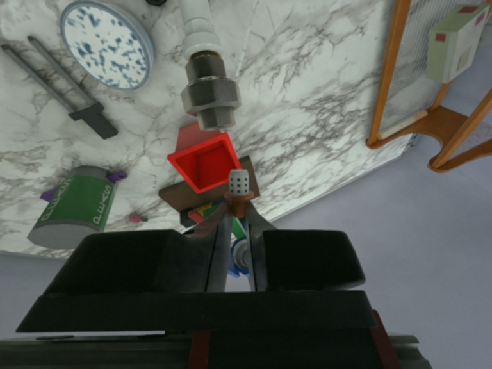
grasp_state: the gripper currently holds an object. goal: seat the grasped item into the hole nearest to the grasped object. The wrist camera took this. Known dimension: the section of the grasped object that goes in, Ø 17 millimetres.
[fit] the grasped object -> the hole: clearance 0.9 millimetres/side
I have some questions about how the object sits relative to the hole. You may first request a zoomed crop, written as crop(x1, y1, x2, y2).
crop(150, 80, 300, 230)
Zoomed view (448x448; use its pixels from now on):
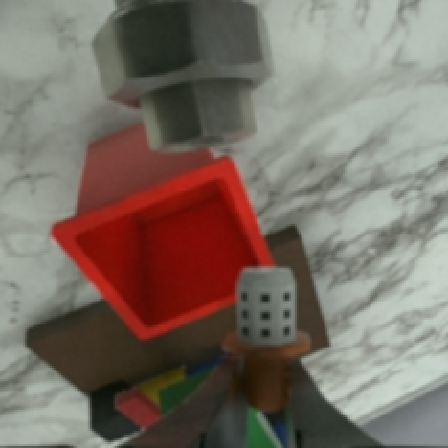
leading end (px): [266, 269]
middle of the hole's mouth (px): [205, 144]
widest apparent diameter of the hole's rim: 74 px
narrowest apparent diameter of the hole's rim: 6 px
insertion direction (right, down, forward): [-0.17, -0.94, -0.29]
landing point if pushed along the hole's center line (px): [241, 140]
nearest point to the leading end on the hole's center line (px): [234, 279]
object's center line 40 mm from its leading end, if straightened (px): [289, 391]
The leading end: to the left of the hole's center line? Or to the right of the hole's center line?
right
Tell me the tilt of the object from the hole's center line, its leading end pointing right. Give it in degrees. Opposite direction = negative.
10.3
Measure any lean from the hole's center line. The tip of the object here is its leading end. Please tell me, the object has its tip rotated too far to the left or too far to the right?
Too far to the right.
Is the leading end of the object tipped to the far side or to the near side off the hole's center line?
far side
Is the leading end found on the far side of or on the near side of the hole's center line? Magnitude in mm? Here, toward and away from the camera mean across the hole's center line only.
Can't tell exactly from this view: somewhere between 3.0 mm to the near side and 20.0 mm to the far side. A closer look or another angle would help.
